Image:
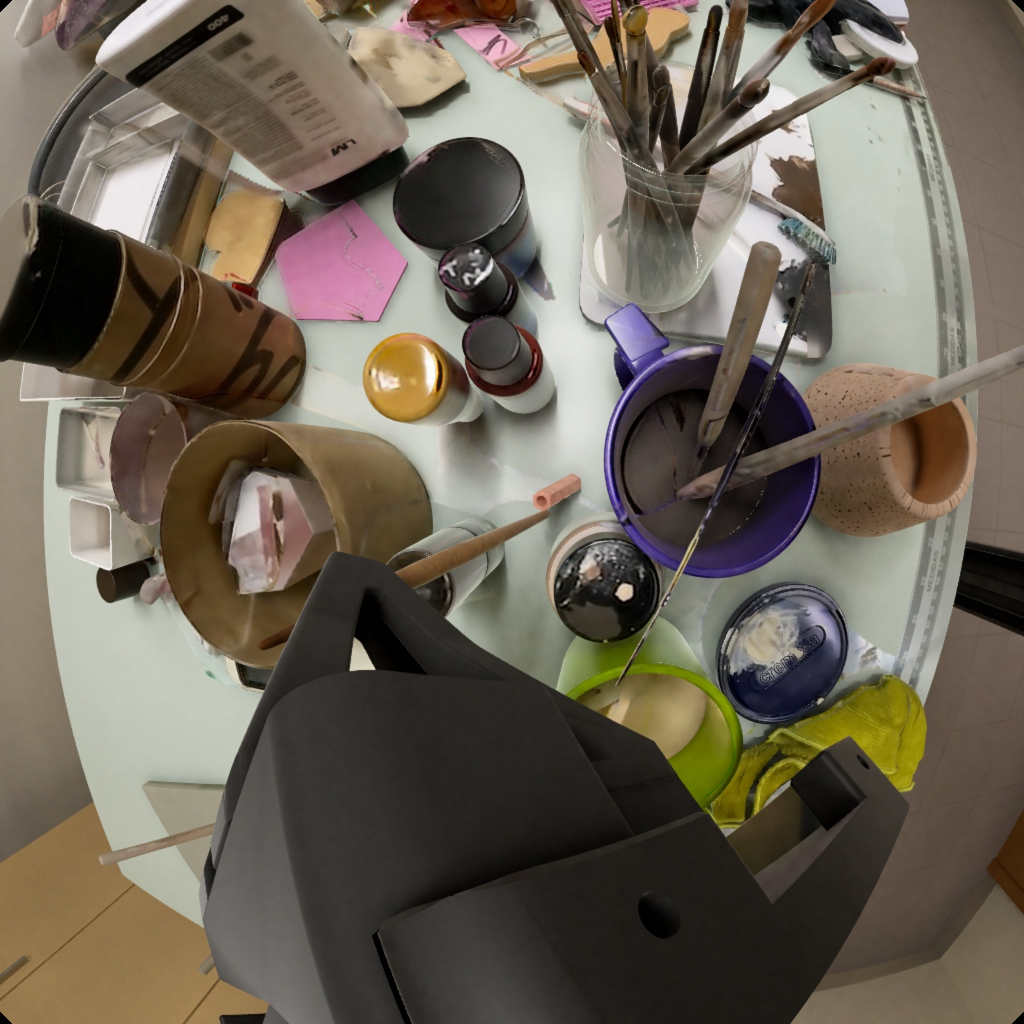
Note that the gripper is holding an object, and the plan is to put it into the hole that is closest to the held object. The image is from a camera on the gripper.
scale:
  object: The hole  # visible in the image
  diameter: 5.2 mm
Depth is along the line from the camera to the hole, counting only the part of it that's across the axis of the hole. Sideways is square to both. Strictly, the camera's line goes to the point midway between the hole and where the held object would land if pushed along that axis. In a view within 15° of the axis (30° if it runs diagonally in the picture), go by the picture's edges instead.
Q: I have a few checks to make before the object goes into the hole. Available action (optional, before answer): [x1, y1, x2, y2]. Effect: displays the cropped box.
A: [500, 470, 600, 570]
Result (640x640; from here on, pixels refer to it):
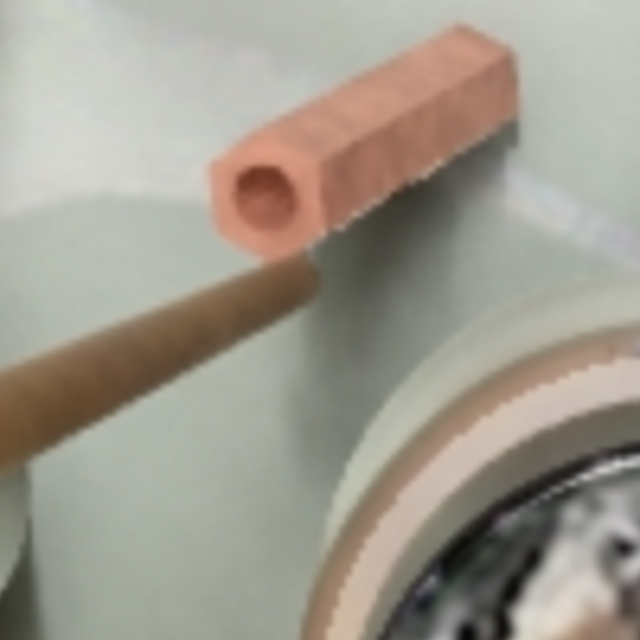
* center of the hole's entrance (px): (265, 198)
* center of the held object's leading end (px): (303, 277)
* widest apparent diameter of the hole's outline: 72 px
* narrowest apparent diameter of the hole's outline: 62 px
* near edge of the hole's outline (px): (292, 182)
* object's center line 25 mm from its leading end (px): (186, 332)
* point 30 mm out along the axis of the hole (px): (73, 308)
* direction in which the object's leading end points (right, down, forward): [0.38, -0.14, 0.92]
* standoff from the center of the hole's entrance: 1.4 mm
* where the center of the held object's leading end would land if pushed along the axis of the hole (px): (311, 272)
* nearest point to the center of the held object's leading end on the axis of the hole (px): (257, 203)
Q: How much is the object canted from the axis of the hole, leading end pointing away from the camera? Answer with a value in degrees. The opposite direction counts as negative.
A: 9
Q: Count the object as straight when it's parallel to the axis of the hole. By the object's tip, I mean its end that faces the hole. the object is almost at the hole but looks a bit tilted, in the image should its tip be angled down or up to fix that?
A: its tip should be angled up.
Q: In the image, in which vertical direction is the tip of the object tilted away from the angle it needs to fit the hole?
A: Down
